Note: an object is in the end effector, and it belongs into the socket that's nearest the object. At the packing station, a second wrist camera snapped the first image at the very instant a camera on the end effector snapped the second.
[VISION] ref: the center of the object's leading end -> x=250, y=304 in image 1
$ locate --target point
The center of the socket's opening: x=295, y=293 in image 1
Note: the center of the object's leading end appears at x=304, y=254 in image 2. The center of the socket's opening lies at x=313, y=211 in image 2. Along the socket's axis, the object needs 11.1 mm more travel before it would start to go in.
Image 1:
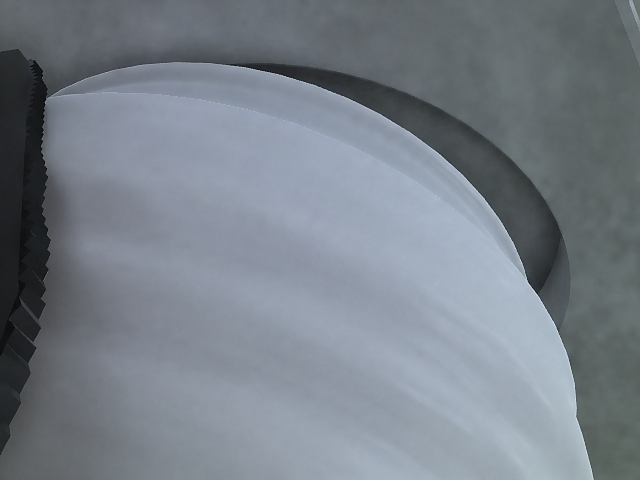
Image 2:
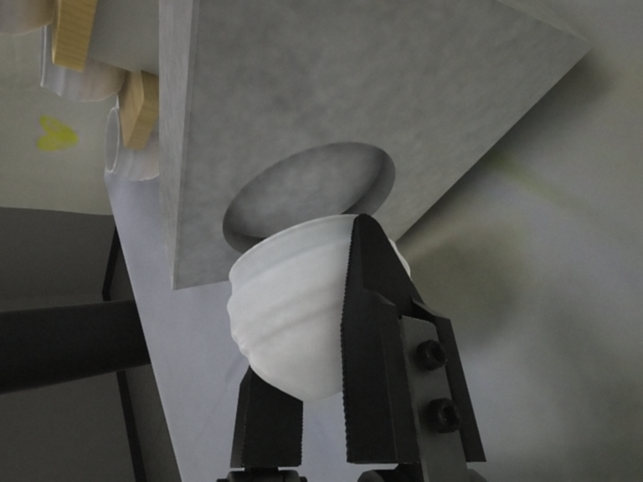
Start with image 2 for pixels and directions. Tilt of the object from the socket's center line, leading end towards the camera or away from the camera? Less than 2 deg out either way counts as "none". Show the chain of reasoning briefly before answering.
Leading end at x=304, y=254
30 mm back along its center line: x=335, y=336
If it were straight, that would be at x=336, y=334
The difference has a component of 1.0 px away from the camera
At about 0.51 px/mm, that's 1.0 / 0.51 = 2.0 mm
Its tail end leans asin(2.0 / 30) = 4° that way, so its leading end points towards the camera
So: towards
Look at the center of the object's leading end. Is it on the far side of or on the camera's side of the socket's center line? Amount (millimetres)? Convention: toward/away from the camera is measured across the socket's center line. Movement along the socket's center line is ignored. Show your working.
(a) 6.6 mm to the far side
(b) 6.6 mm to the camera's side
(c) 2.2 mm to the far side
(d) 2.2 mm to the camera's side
Image 2: leading end at x=304, y=254, socket at x=313, y=211
Image 1: leading end at x=250, y=304, socket at x=295, y=293
Let g be the gap along the axis, d the offset away from image 2's camera, and s the offset to the right in image 2
s ≈ -9.0 mm
In image 2 it looks 12.7 mm out along the axis: 0.86 g + 0.5 d + 0.02 s = 12.7
In image 1 it looks -4.2 mm across the axis (right is positive): -0.97 d - 0.24 s = -4.2
Solving: g = 11.2 mm, d = 6.6 mm
So: a
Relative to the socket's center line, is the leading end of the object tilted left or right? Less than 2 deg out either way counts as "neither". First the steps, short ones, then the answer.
Leading end at x=304, y=254
30 mm back along its center line: x=335, y=336
If it were straight, that would be at x=336, y=334
The difference has a component of 1.7 px left
At about 3.13 px/mm, that's 1.7 / 3.13 = 0.5 mm
Its tail end leans asin(0.5 / 30) = 1° that way, so its leading end points right
So: neither
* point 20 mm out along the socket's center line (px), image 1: x=261, y=442
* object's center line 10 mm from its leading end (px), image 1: x=219, y=385
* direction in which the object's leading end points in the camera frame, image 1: [0.20, -0.66, 0.72]
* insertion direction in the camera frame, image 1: [0.15, -0.70, 0.70]
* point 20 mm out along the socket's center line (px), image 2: x=335, y=259
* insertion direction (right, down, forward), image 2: [-0.37, -0.83, 0.42]
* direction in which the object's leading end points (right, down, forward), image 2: [-0.36, -0.86, 0.36]
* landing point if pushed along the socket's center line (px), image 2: x=294, y=229
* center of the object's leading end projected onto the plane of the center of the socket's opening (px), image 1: x=272, y=227
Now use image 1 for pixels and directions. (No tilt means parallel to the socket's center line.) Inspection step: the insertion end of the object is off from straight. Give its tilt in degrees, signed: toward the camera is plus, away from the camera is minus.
-2°
